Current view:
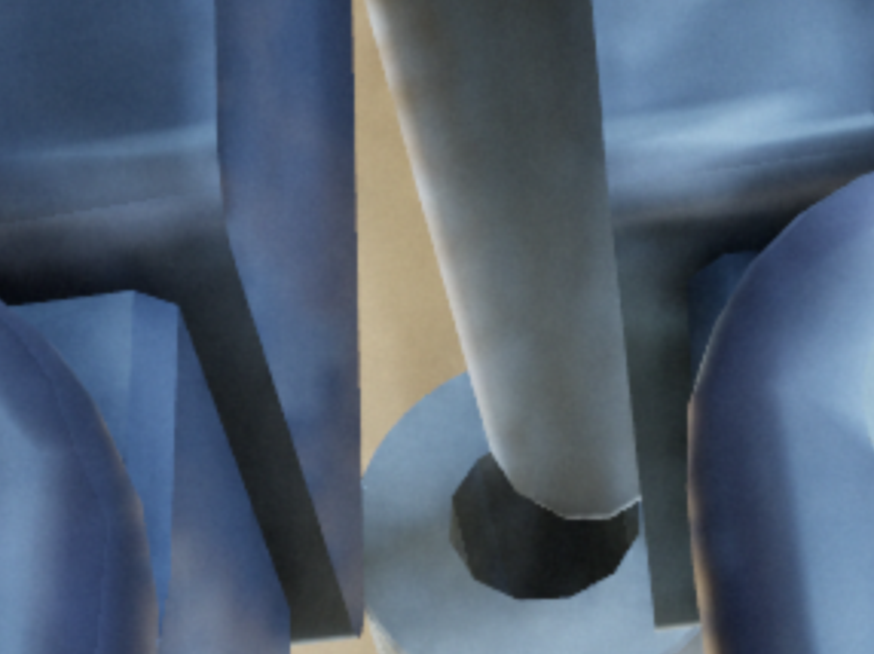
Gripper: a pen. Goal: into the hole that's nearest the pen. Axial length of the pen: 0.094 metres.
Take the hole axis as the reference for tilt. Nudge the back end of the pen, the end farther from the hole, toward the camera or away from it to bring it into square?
Away from it
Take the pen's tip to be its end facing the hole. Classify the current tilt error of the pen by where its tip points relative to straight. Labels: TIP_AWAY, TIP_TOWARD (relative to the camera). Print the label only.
TIP_AWAY
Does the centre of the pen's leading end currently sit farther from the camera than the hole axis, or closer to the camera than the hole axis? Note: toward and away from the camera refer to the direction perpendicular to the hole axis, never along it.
closer
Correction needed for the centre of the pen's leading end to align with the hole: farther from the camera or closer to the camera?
farther
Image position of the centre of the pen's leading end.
(587, 449)
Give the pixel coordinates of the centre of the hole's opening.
(544, 514)
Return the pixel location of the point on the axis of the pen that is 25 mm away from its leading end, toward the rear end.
(556, 278)
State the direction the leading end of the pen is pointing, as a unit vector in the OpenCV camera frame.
[0.05, 0.49, 0.87]
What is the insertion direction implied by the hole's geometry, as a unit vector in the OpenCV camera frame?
[0.08, 0.65, 0.76]
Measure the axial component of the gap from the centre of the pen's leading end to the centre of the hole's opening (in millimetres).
7.7
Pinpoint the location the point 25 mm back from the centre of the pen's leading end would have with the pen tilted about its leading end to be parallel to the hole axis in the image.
(543, 197)
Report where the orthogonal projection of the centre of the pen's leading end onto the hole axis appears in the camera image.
(531, 449)
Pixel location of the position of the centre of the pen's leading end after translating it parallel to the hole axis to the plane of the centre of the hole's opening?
(599, 514)
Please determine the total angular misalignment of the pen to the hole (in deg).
11
